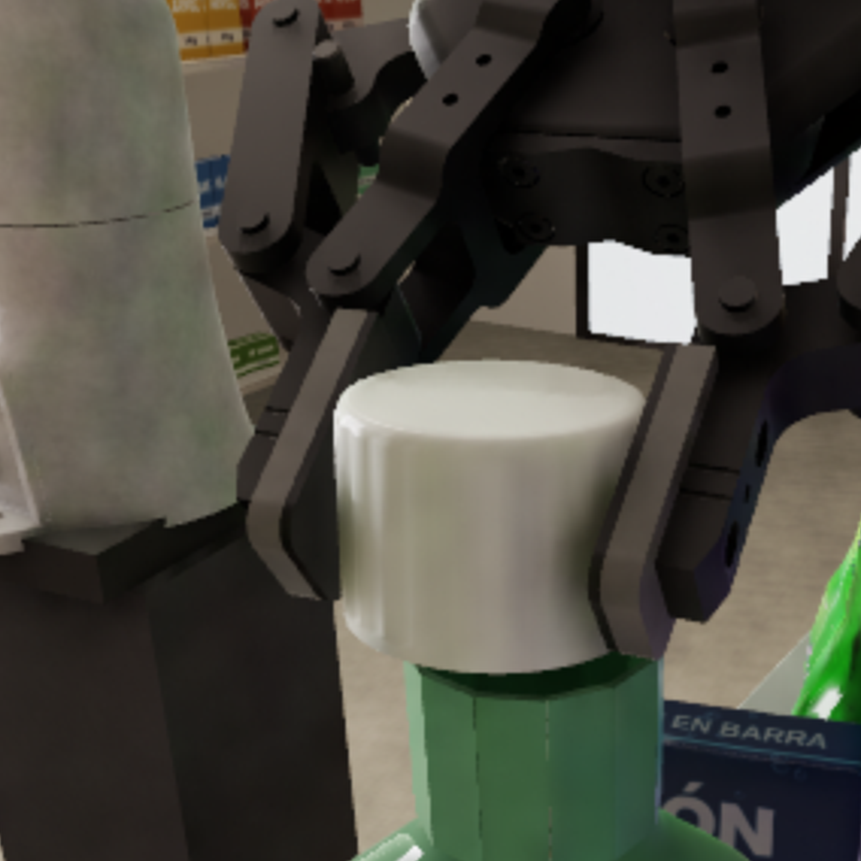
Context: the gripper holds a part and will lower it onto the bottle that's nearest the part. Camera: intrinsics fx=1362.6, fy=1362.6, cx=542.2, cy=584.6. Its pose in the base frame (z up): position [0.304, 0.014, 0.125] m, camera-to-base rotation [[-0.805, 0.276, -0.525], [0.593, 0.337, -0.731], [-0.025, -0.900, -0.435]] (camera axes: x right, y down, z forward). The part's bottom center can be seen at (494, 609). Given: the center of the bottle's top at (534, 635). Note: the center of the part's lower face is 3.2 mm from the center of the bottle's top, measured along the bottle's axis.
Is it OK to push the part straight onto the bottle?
No. Tilt the part's back end 2° left and 2° toward the camera, pivoting on its bottom. Shift the part 6 mm right and 2 mm toward the camera. Then push it straight on.
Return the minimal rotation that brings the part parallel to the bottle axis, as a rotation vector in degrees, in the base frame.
[-1, 3, 0]
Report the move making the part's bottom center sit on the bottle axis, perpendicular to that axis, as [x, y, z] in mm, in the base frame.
[-3.4, 5.0, 0.0]
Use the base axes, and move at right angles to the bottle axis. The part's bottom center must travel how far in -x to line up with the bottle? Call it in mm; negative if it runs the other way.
3
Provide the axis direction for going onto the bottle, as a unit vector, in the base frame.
[0.00, 0.00, -1.00]
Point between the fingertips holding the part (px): (463, 564)
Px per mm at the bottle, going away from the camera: 3.3
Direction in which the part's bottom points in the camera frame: [-0.01, 0.92, 0.40]
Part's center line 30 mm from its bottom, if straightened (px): (485, 410)
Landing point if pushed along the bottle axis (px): (495, 629)
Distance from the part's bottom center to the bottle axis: 6 mm
